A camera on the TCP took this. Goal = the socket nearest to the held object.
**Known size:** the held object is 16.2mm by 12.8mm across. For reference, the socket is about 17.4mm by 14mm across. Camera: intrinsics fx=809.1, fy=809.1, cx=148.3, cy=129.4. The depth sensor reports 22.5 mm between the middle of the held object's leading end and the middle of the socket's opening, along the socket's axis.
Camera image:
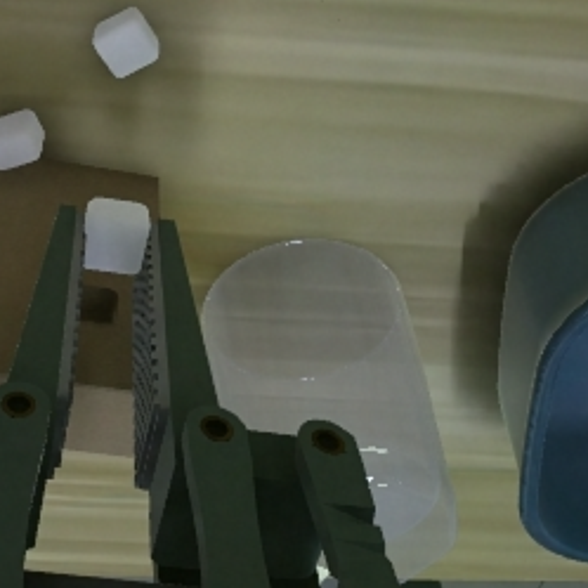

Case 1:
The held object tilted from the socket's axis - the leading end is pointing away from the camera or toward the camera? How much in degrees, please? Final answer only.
Toward, 9 degrees
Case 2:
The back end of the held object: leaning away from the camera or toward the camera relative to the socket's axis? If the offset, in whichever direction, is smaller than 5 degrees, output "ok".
Away
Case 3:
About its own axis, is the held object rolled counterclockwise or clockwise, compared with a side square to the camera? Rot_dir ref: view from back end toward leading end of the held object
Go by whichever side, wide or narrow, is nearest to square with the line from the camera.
Counterclockwise
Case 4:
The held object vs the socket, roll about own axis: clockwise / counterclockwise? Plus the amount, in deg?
Clockwise, 1 degree
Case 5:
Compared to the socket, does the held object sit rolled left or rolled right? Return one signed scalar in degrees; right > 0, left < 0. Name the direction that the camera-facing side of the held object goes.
-1
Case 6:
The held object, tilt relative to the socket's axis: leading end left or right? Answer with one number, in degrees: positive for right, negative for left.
3
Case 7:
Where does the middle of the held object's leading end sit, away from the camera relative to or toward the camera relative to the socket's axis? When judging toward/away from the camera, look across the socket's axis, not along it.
Toward
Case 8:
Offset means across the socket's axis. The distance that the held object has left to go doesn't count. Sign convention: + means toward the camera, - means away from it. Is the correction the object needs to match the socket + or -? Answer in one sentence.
The correction is -.
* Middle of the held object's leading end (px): [109, 262]
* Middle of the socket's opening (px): [87, 302]
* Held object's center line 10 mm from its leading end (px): [115, 229]
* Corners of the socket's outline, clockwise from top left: [59, 281], [118, 289], [117, 325], [55, 316]
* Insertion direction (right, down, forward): [-0.21, 0.82, 0.53]
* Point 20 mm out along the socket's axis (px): [100, 250]
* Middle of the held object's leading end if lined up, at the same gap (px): [101, 243]
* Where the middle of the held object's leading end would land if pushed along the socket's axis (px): [95, 321]
